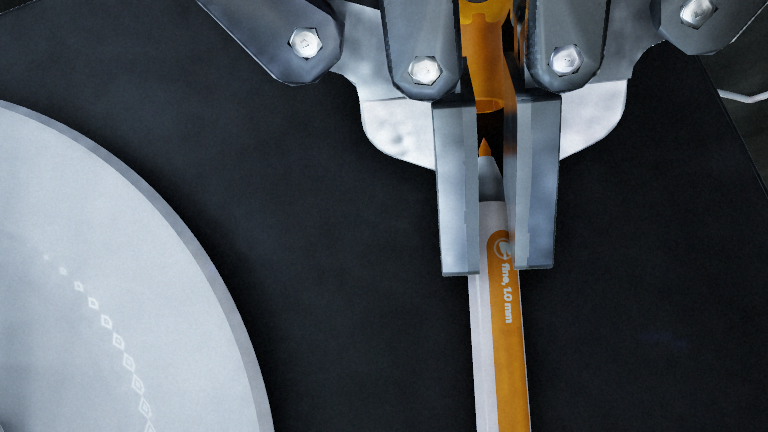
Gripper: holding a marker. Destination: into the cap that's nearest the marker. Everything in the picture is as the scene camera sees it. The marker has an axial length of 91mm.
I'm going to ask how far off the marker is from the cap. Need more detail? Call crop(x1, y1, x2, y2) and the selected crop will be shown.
crop(360, 40, 560, 240)
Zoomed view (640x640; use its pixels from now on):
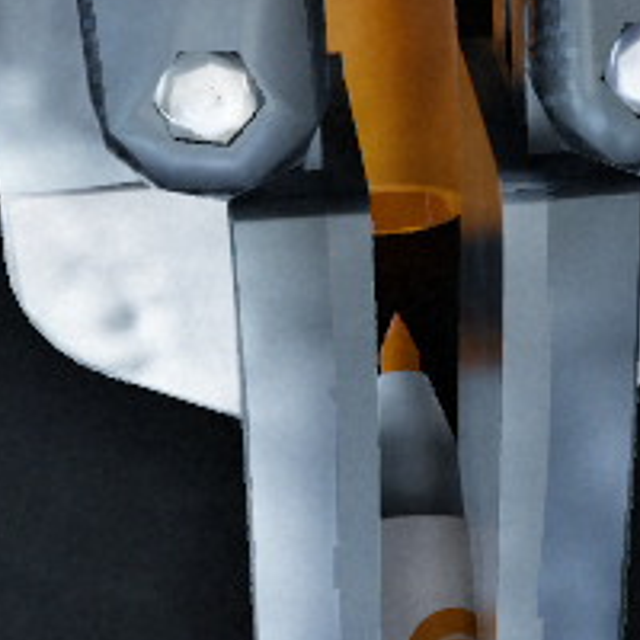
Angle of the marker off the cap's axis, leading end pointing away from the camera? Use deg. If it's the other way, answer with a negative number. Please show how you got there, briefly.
If it were straight, the marker would be seen about 74° from end-on
It's seen about 69° from end-on
Its rear end leans 74 - 69 = 5° toward the camera, so its leading end points away from the camera
Answer: 5
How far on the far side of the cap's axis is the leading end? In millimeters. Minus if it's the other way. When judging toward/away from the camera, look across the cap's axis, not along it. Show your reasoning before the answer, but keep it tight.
Leading end at (395, 310), cap at (388, 211)
Gap along the axis ≈ 6.9 mm
Pushed straight in, it lands at (391, 213)
Its miss has a component of 2.5 px away from the camera
Scale that way ≈ 4.67 px/mm
Offset = 2.5 / 4.67 = 0.5 mm
Answer: 0.5
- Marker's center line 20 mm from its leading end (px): (415, 594)
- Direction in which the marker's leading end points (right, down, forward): [-0.03, -0.97, 0.26]
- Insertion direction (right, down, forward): [-0.02, -0.99, 0.17]
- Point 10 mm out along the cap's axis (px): (395, 352)
